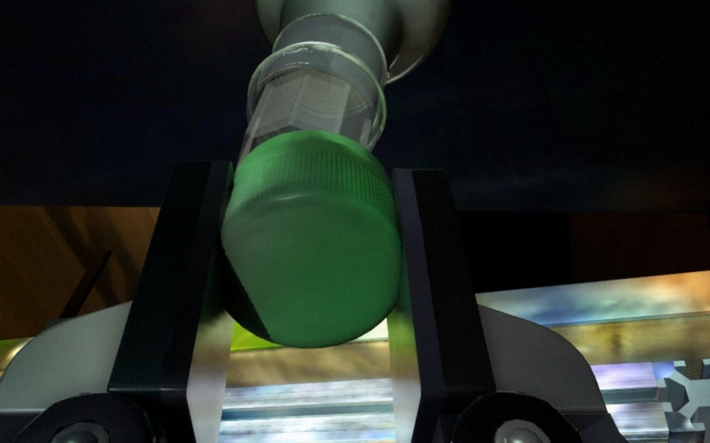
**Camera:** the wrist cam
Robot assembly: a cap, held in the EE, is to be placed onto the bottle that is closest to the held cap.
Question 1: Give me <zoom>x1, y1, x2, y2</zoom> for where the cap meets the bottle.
<zoom>170, 90, 470, 390</zoom>
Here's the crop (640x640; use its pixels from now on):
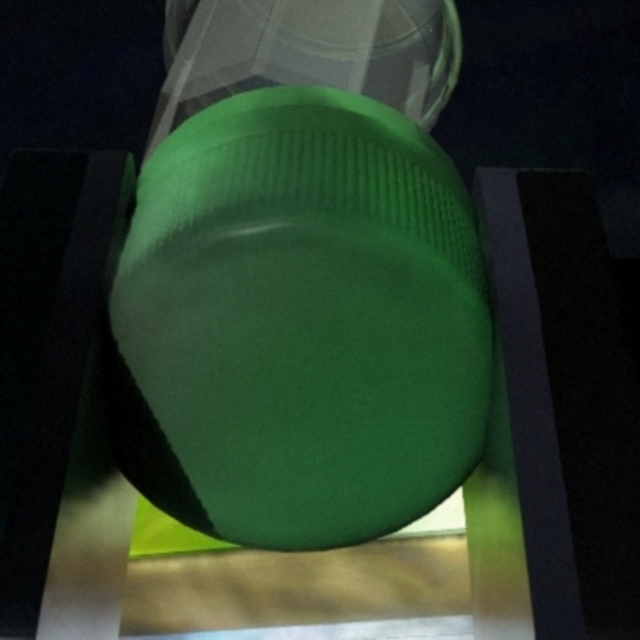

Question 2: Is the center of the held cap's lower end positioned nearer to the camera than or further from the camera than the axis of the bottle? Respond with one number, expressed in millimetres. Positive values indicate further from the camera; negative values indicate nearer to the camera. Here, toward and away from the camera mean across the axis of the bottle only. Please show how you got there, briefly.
Leading end at (301, 246), bottle at (272, 173)
Gap along the axis ≈ 8.2 mm
Pushed straight on, it lands at (320, 174)
Its miss has a component of 11.8 px nearer to the camera
Scale that way ≈ 10.06 px/mm
Offset = 11.8 / 10.06 = 1.2 mm
So: -1.2

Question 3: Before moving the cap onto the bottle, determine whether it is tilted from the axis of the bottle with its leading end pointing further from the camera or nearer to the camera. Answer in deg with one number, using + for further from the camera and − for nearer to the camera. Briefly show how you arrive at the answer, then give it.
If it were straight, the cap would be seen about 43° from end-on
It's seen about 30° from end-on
Its back end leans 43 - 30 = 13° nearer to the camera, so its leading end points further from the camera
So: 13

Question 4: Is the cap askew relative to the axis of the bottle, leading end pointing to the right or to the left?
left

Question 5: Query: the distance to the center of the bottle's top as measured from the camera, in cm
10.1 cm

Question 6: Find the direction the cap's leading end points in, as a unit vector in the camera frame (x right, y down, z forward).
[-0.05, -0.52, 0.85]

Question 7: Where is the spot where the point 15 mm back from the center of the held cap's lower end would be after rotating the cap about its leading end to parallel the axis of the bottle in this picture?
(260, 405)
